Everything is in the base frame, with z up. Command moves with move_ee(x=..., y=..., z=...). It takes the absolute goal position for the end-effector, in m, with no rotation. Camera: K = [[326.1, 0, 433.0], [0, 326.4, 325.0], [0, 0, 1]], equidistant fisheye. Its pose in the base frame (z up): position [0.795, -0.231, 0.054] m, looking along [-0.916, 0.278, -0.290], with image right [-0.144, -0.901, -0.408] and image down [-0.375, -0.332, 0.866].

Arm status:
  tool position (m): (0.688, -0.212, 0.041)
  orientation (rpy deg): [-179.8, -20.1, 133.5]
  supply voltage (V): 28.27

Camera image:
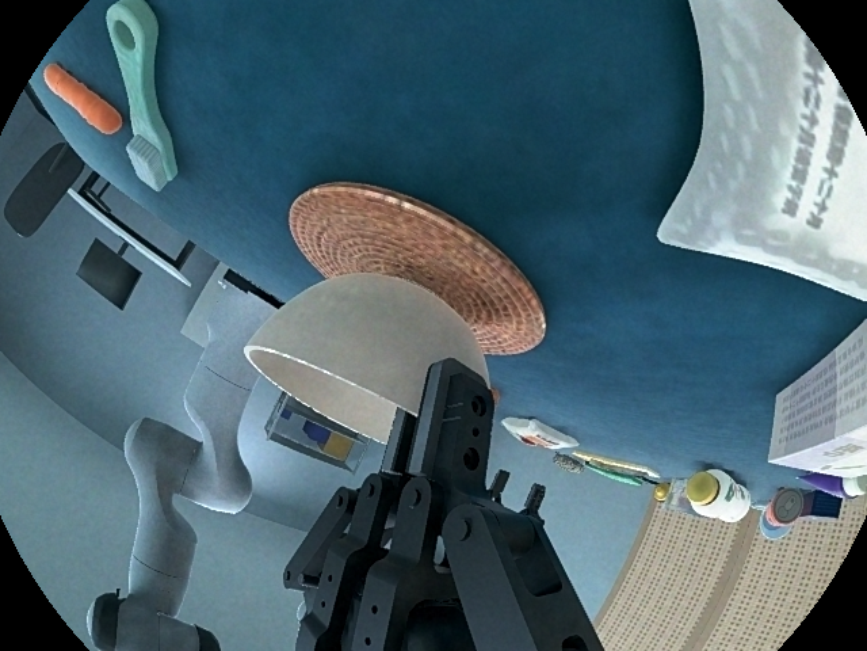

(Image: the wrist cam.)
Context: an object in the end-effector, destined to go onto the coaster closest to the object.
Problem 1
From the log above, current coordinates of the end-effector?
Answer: (0.688, -0.212, 0.041)

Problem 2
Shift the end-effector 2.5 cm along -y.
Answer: move_ee(x=0.688, y=-0.237, z=0.041)
